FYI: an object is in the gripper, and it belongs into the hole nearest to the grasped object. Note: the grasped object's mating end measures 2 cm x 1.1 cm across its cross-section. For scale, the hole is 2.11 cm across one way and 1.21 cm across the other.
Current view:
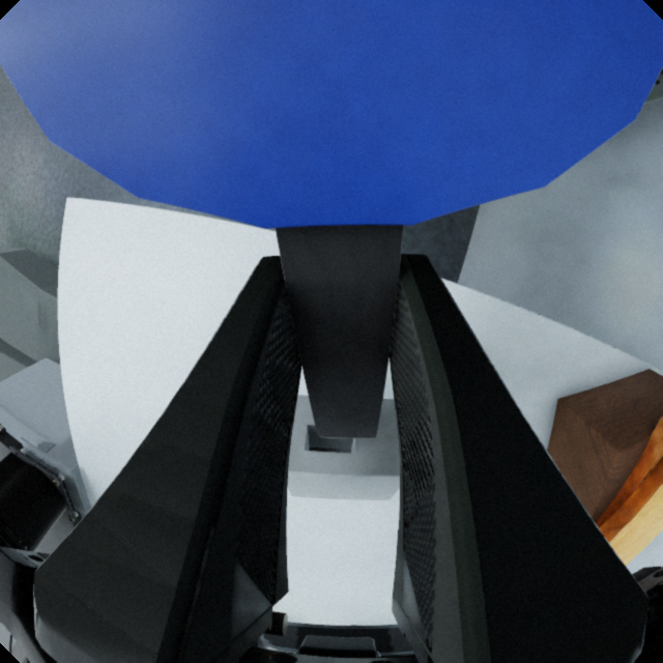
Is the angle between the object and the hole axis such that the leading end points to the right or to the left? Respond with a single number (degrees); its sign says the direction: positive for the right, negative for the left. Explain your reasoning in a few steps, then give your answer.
Leading end at x=347, y=432
50 mm back along its center line: x=344, y=342
If it were straight, that would be at x=360, y=340
The difference has a component of 15.4 px to the left
At about 4.22 px/mm, that's 15.4 / 4.22 = 3.6 mm
Its tail end leans asin(3.6 / 50) = 4° that way, so its leading end points to the right
Final answer: 4
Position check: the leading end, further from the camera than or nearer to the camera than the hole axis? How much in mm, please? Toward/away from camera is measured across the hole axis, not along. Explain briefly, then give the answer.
Leading end at x=347, y=432, hole at x=330, y=438
Gap along the axis ≈ 17.8 mm
Pushed straight in, it lands at x=345, y=450
Its miss has a component of 10.5 px nearer to the camera
Scale that way ≈ 2.16 px/mm
Offset = 10.5 / 2.16 = 4.9 mm
Final answer: nearer, 4.9 mm
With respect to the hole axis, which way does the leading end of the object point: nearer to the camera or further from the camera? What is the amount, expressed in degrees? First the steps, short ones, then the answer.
If it were straight, the object would be seen about 26° from end-on
It's seen about 25° from end-on
Its tail end leans 26 - 25 = 1° nearer to the camera, so its leading end points further from the camera
Final answer: further, 1°
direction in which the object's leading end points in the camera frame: [0.06, 0.68, 0.73]
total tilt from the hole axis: 4°
